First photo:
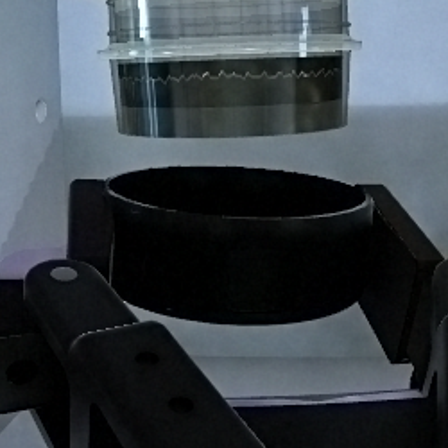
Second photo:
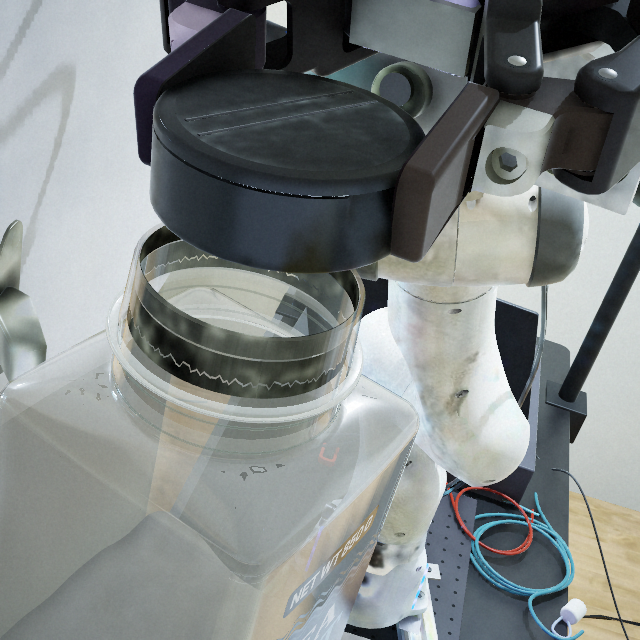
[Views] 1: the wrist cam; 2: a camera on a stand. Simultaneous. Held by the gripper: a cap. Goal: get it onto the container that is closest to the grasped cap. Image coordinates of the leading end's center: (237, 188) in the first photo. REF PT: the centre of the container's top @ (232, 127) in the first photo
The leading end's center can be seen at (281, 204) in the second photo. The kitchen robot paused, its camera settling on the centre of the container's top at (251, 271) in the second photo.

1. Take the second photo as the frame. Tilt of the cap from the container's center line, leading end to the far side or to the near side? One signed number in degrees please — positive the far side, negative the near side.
1

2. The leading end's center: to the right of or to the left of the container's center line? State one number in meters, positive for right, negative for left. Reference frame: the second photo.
0.0030

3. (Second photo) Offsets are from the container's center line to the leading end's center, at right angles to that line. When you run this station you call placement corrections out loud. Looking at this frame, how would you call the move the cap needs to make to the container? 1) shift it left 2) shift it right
1

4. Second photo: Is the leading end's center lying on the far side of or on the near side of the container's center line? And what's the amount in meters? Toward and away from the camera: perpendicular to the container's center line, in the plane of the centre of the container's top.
0.0102 m to the far side

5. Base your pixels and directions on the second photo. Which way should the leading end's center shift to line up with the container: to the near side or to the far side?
near side

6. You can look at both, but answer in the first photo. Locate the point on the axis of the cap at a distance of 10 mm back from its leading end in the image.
(234, 236)

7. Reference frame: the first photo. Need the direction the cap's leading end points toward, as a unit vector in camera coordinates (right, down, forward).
[0.03, -1.00, -0.08]

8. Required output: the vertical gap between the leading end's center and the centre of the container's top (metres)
0.0113

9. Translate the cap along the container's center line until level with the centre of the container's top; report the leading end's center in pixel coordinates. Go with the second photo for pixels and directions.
(271, 250)

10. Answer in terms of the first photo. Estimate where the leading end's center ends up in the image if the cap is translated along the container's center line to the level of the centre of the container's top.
(235, 131)

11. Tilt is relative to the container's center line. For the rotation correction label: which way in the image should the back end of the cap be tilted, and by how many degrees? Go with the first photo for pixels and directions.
Right, 5°

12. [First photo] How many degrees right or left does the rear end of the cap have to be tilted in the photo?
5° right.

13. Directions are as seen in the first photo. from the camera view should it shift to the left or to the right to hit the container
to the left

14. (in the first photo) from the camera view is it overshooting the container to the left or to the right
to the right
